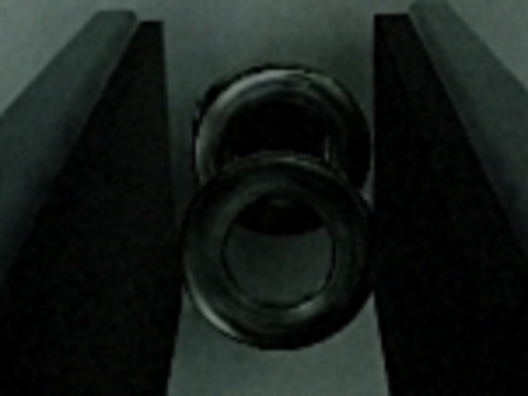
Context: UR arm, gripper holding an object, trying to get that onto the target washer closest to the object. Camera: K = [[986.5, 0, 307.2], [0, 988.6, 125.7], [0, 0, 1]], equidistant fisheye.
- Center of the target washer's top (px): (281, 153)
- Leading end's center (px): (279, 250)
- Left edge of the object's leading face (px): (179, 244)
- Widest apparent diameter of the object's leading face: 199 px
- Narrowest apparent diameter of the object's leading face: 193 px
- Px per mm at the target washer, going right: 9.3
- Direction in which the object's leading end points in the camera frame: [-0.02, -0.09, 1.00]
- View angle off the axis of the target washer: 16.8 degrees
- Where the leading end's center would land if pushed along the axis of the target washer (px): (281, 207)
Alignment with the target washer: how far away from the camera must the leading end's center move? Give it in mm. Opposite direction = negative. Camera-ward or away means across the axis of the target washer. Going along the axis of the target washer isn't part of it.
-6
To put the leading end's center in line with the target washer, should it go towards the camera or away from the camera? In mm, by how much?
Towards, 6 mm
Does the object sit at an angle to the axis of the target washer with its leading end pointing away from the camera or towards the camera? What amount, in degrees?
Away, 10.3 degrees
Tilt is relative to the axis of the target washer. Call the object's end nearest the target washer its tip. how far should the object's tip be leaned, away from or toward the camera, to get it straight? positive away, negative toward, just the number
-10.3°
